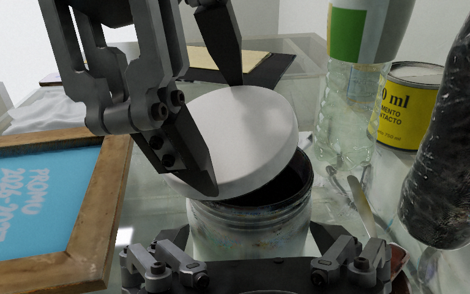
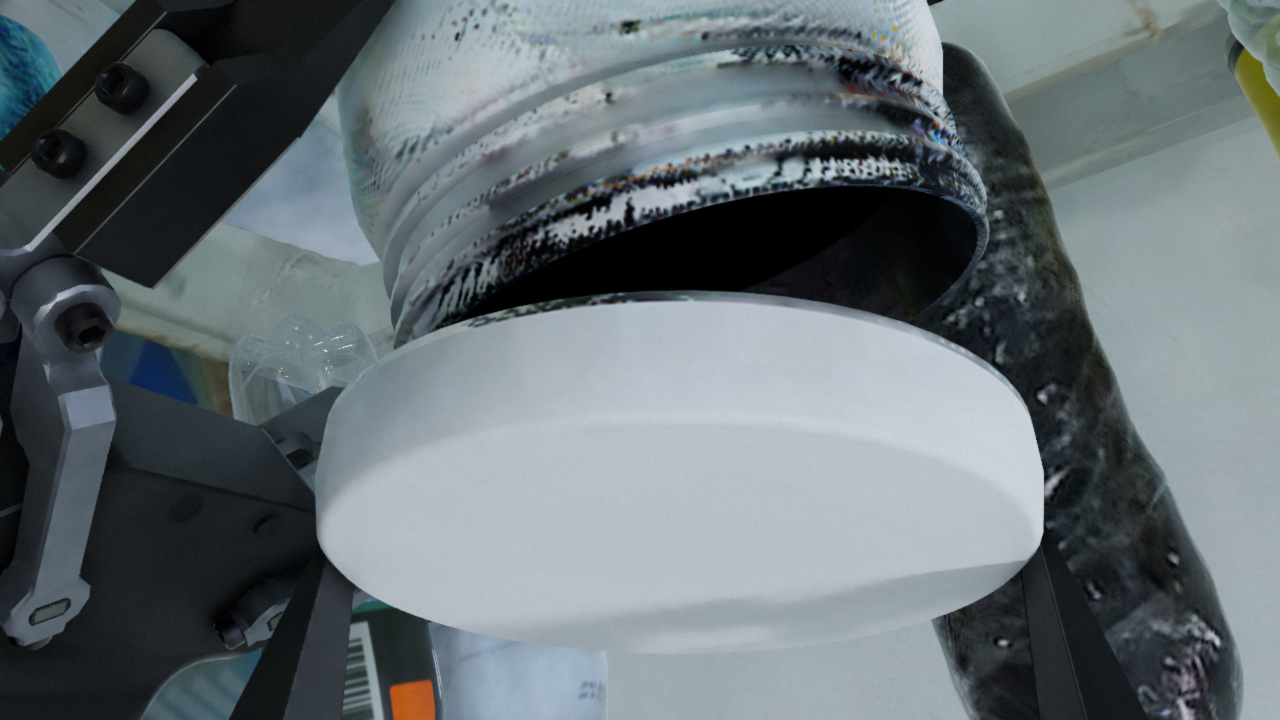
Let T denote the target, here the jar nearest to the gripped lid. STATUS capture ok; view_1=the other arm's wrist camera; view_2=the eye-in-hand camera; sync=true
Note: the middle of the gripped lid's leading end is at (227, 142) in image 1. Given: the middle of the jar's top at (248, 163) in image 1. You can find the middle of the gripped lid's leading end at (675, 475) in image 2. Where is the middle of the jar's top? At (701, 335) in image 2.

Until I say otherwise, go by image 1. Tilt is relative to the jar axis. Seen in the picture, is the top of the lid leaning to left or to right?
left
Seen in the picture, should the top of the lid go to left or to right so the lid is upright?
right
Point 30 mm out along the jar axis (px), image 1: (248, 124)
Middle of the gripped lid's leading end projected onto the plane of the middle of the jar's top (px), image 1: (228, 170)
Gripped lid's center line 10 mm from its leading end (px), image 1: (222, 130)
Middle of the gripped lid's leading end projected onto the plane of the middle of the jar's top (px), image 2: (634, 324)
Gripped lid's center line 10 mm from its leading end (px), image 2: (675, 550)
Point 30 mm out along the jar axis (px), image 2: (759, 535)
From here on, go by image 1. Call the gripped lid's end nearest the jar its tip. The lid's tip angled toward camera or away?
away
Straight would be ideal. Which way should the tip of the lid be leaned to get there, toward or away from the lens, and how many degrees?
Toward the lens, 11°
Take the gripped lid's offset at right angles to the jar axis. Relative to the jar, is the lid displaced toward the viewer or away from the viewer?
Toward the viewer
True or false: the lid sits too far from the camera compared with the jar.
False
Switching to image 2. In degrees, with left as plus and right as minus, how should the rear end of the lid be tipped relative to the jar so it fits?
-13°
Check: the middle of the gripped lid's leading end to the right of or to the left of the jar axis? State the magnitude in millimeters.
8.6 mm left
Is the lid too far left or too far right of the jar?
left
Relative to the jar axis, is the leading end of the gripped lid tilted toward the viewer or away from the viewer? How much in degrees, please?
12° away
